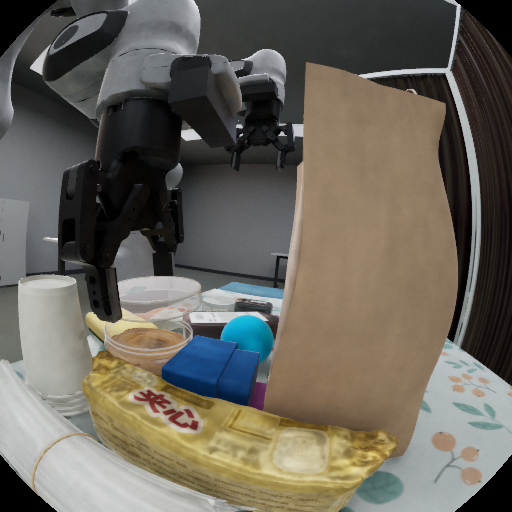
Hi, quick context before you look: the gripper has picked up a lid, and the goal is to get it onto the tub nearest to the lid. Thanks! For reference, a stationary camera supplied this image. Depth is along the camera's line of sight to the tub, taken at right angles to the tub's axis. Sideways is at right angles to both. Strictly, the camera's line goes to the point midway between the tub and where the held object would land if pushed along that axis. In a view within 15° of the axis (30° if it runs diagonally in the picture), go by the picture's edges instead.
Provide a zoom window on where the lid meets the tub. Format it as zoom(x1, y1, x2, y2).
zoom(60, 240, 260, 440)
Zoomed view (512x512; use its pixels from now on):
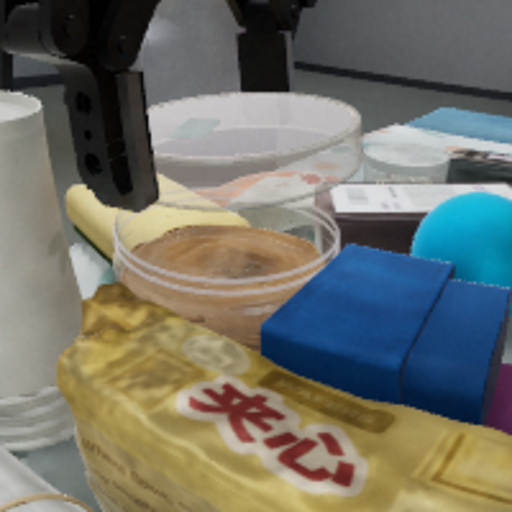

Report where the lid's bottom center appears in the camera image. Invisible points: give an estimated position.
(240, 161)

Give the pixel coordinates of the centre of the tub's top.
(226, 225)

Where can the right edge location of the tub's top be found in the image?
(339, 225)

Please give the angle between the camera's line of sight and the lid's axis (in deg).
72°

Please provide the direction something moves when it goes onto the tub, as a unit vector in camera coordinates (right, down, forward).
[-0.10, 0.99, 0.05]

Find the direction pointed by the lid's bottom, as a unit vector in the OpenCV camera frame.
[-0.01, 0.99, 0.12]

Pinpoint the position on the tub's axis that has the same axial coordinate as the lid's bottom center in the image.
(225, 158)

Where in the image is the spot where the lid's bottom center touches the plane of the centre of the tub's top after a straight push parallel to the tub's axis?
(240, 228)

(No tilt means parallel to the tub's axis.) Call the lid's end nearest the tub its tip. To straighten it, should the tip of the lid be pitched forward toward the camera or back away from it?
The tip should be pitched forward toward the camera.

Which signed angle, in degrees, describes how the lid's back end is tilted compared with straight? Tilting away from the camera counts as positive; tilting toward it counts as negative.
-2°

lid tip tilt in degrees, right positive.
6

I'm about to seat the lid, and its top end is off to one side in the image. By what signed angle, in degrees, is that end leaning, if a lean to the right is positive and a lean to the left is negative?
-6°

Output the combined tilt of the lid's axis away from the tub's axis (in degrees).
7°
